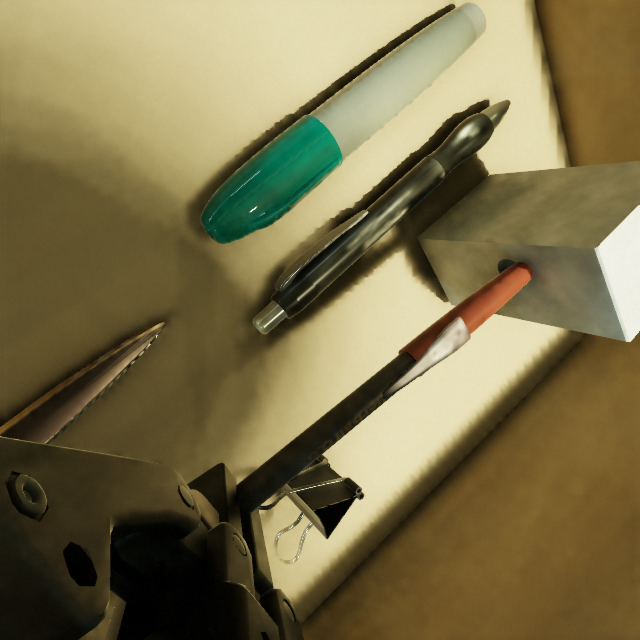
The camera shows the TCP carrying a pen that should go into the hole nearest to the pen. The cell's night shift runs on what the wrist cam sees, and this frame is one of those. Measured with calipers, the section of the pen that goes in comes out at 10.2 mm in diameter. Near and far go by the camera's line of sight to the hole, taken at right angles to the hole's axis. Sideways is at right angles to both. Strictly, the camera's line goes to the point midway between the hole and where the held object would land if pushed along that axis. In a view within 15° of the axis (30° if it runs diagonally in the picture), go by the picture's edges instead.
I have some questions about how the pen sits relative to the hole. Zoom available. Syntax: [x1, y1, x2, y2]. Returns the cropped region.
[450, 230, 570, 350]
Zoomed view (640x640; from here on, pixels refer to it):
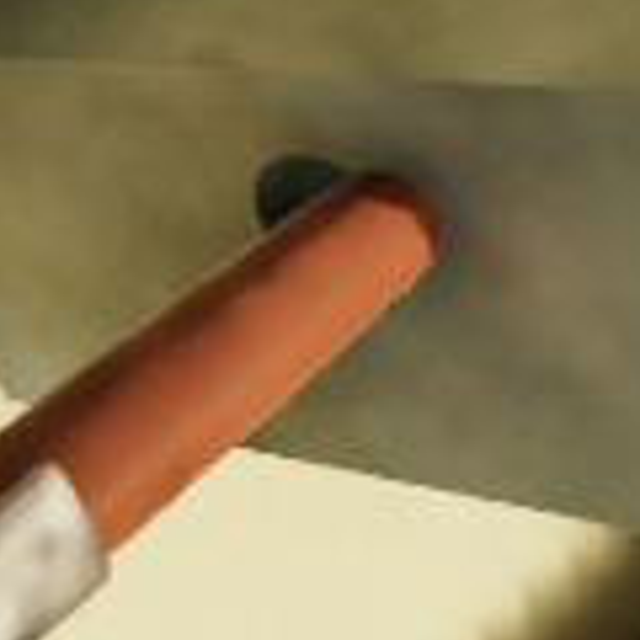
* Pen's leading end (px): (396, 214)
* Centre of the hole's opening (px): (334, 232)
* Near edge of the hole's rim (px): (375, 192)
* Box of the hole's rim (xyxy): [254, 155, 417, 307]
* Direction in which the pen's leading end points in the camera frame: [0.77, -0.57, 0.29]
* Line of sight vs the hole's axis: 56°
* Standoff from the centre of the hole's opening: 1 mm
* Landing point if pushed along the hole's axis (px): (403, 207)
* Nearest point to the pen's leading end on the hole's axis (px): (326, 238)
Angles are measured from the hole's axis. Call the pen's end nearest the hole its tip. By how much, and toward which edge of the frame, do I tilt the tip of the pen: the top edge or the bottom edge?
4° toward the top edge
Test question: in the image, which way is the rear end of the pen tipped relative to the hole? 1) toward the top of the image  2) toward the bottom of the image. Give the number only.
1
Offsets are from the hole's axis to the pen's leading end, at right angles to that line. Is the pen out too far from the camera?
No
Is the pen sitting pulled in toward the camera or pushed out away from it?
Pulled in toward the camera, 7 mm.
